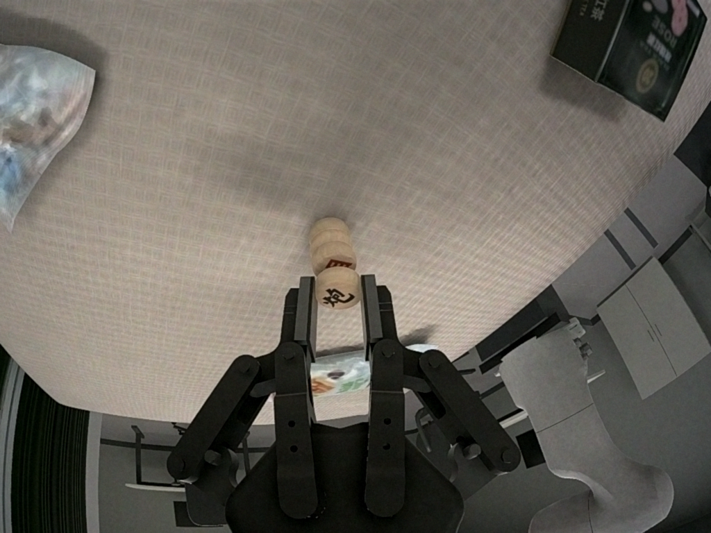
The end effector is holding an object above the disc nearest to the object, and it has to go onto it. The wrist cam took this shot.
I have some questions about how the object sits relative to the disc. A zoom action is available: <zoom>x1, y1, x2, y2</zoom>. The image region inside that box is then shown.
<zoom>290, 240, 390, 340</zoom>
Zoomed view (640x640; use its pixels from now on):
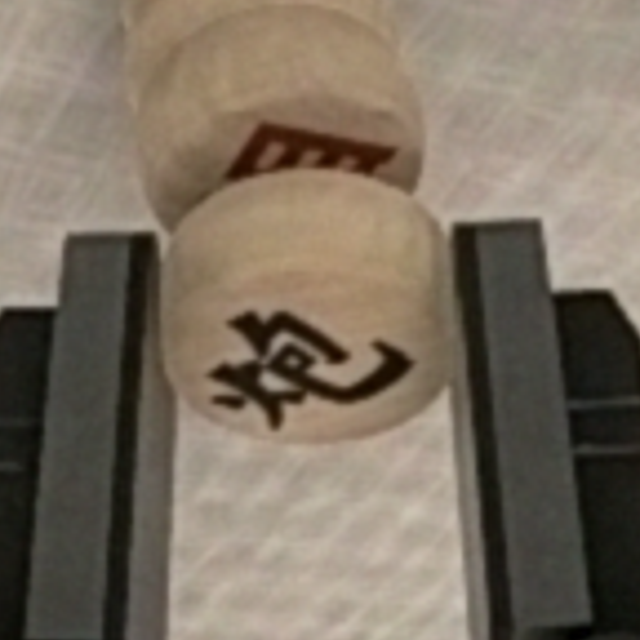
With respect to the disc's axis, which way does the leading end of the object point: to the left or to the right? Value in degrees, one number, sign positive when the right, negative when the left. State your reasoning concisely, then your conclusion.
Leading end at (309,260)
10 mm back along its center line: (310,357)
If it were straight, that would be at (332,360)
The difference has a component of 20.6 px to the left
At about 12.88 px/mm, that's 20.6 / 12.88 = 1.6 mm
Its back end leans asin(1.6 / 10) = 9° that way, so its leading end points to the right
Final answer: 9
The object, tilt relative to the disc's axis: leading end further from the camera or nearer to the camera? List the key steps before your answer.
If it were straight, the object would be seen about 54° from end-on
It's seen about 49° from end-on
Its back end leans 54 - 49 = 5° nearer to the camera, so its leading end points further from the camera
Final answer: Further
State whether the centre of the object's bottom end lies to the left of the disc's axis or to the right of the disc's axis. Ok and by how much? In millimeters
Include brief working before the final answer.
Leading end at (309,260), disc at (290,188)
Gap along the axis ≈ 7.4 mm
Pushed straight on, it lands at (293,190)
Its miss has a component of 2.0 px to the right
Scale that way ≈ 12.08 px/mm
Offset = 2.0 / 12.08 = 0.2 mm
Final answer: 0.2 mm right
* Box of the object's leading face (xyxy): [164, 159, 454, 350]
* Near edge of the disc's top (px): (269,98)
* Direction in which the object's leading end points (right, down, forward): [-0.05, -0.73, 0.69]
